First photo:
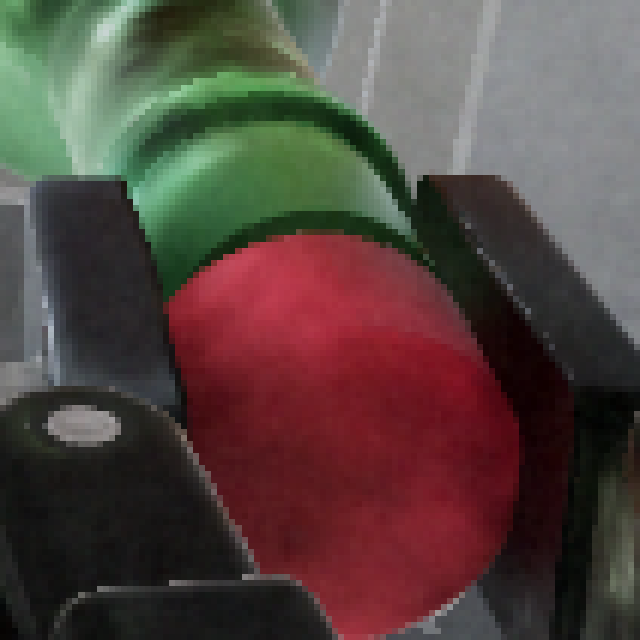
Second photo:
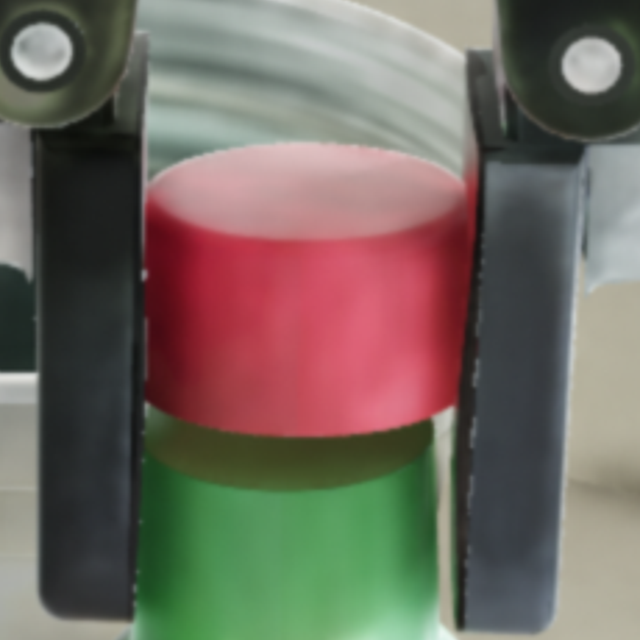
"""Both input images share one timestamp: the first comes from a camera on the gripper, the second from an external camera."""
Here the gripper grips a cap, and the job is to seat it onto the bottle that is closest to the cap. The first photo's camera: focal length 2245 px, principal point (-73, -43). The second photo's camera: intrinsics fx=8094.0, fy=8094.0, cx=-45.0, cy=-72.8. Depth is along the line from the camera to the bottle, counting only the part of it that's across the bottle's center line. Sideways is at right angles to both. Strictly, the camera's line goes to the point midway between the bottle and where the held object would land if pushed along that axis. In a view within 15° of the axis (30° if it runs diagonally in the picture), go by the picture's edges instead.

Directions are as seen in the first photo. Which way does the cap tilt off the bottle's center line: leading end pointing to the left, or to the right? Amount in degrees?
right, 2 deg
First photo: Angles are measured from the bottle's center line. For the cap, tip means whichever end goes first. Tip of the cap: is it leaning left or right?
Right.
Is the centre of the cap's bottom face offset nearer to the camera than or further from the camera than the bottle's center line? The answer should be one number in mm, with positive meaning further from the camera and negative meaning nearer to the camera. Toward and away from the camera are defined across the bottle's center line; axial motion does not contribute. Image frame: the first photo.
1
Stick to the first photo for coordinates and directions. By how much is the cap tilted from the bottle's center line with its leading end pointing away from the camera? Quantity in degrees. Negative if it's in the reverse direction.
-4
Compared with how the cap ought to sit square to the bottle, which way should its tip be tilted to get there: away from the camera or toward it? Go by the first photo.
Away from the camera
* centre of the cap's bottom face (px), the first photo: (300, 384)
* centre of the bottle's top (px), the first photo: (308, 348)
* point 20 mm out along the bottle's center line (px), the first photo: (382, 492)
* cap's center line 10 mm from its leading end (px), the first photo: (333, 466)
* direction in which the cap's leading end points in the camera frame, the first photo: [-0.06, -0.35, 0.93]
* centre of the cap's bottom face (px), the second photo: (302, 379)
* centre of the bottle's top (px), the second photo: (285, 427)
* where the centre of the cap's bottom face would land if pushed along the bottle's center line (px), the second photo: (302, 420)
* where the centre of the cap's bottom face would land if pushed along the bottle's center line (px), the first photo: (290, 364)
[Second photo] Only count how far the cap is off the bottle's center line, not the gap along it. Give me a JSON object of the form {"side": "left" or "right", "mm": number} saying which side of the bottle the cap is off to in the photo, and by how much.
{"side": "right", "mm": 1}
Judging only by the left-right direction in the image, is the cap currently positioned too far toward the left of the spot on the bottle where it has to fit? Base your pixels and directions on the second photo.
No
